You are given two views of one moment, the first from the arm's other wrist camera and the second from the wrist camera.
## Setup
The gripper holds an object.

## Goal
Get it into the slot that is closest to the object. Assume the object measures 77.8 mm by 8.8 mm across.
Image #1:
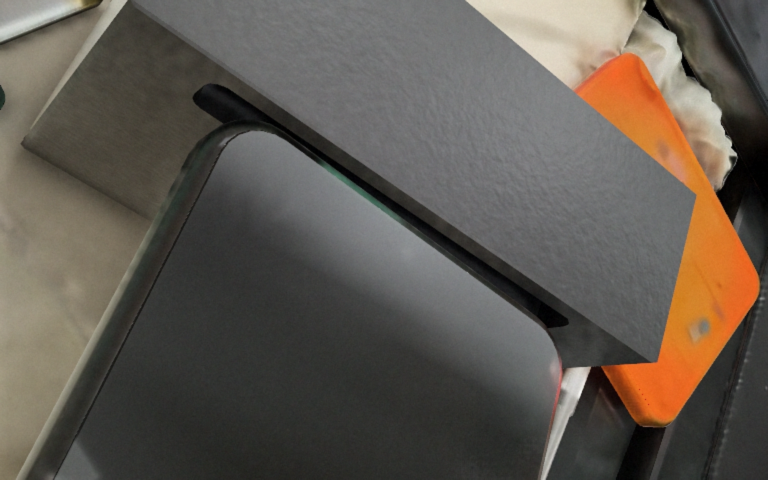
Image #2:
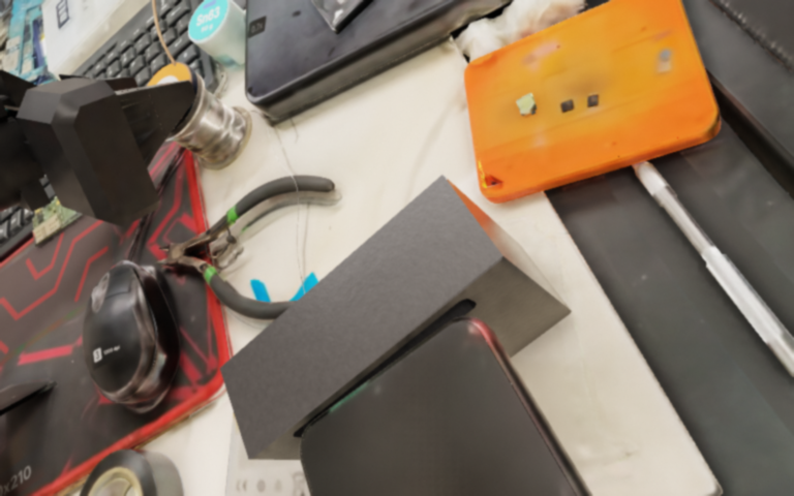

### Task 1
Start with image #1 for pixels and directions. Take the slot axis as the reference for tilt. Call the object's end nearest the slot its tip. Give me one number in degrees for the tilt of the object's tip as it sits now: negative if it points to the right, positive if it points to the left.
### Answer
+2°
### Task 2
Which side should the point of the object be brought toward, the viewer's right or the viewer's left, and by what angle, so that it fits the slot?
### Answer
The viewer's right, 2°
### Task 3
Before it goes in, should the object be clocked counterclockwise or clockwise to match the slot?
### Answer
counterclockwise
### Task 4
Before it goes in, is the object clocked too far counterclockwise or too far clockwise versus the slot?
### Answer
clockwise
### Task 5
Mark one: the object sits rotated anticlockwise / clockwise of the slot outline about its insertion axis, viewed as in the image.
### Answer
clockwise
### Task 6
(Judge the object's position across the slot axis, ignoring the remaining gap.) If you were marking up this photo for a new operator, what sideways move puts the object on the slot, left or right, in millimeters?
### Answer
Left, 3 mm
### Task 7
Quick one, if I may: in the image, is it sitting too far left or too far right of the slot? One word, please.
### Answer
right
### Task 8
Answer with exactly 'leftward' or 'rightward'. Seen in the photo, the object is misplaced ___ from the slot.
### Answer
rightward
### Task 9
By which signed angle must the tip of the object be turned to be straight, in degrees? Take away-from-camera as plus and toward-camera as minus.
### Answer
-5°
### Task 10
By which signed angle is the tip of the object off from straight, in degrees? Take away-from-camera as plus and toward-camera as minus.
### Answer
+5°
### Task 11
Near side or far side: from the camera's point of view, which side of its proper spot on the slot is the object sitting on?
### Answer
Near side
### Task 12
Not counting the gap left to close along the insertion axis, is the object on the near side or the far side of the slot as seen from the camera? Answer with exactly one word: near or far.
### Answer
near
